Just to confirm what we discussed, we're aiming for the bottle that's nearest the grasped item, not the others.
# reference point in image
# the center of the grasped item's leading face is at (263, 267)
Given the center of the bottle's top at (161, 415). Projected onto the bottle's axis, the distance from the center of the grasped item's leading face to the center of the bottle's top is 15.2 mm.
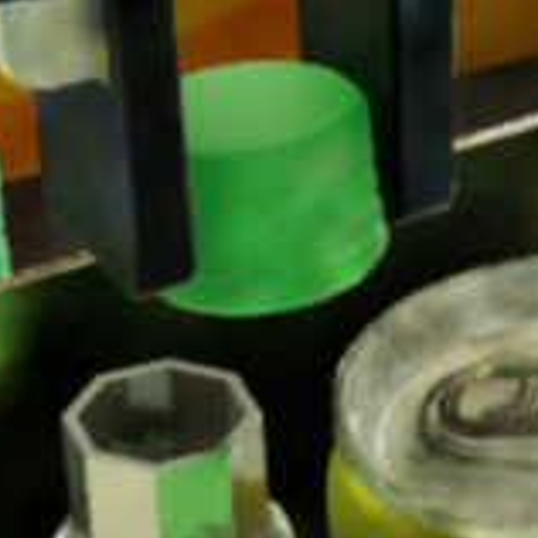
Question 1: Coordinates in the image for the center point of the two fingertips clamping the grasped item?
(254, 209)
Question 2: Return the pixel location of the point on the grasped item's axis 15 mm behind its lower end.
(246, 134)
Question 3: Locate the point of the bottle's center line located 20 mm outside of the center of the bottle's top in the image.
(147, 252)
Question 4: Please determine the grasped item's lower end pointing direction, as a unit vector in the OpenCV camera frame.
[0.11, 0.91, 0.41]
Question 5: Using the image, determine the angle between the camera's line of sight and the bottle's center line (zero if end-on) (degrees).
55.7°
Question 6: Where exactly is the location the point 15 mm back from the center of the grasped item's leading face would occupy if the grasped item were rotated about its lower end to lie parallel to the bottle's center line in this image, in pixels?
(255, 143)
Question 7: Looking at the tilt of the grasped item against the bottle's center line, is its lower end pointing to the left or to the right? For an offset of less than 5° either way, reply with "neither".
neither
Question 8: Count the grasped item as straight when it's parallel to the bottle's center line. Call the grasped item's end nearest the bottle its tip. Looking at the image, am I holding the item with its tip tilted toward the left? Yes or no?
No
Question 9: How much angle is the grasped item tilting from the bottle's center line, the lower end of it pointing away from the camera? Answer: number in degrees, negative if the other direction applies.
-8.5
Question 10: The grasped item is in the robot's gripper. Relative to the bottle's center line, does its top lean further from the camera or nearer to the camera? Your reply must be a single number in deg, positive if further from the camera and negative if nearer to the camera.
8.5
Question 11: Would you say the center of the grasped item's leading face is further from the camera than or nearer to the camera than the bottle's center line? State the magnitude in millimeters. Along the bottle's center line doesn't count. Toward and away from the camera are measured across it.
Further, 3.0 mm
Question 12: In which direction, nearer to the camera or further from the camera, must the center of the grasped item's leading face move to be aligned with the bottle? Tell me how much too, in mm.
Nearer, 3.0 mm
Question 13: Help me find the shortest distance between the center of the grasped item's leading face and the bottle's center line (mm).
12.1 mm
